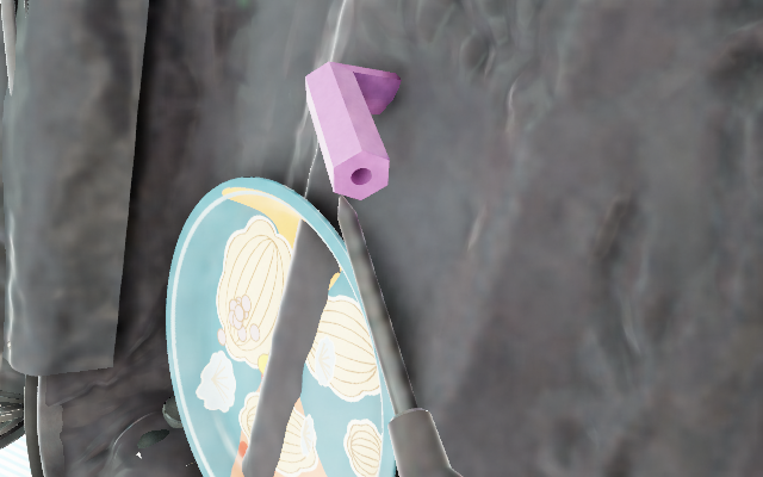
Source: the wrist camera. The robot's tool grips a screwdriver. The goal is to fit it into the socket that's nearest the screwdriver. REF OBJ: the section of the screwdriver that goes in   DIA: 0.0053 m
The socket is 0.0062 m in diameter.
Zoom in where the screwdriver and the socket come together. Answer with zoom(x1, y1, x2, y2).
zoom(260, 150, 390, 280)
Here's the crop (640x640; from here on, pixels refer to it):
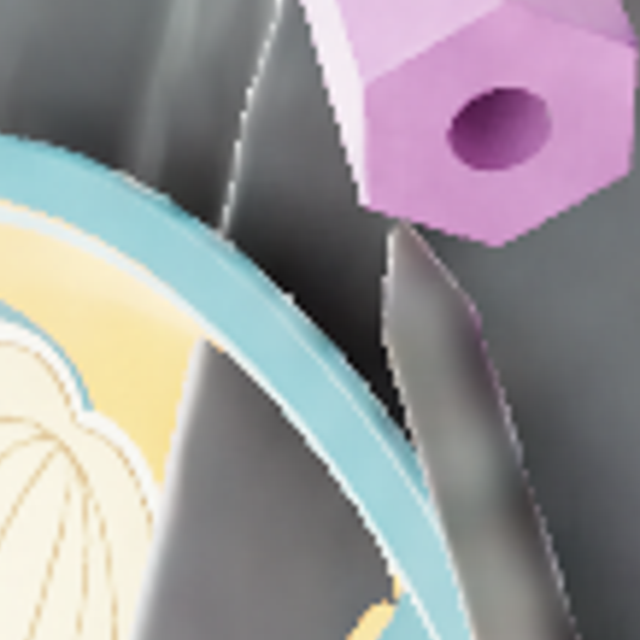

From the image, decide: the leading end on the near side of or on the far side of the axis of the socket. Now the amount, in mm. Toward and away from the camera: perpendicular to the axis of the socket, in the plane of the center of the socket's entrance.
2.2 mm to the far side

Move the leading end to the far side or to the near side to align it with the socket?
Near side
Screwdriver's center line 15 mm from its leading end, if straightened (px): [458, 416]
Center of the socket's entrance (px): [500, 129]
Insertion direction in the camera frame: [-0.25, -0.71, 0.66]

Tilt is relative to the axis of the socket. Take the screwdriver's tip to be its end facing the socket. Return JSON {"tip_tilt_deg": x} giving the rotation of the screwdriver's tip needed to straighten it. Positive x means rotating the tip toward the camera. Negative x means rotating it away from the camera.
{"tip_tilt_deg": -5}
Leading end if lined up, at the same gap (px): [513, 166]
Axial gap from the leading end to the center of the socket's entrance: 3.3 mm
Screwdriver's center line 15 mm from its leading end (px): [462, 431]
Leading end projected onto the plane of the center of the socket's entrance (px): [390, 195]
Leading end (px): [402, 233]
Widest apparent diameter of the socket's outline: 107 px
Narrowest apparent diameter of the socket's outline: 80 px
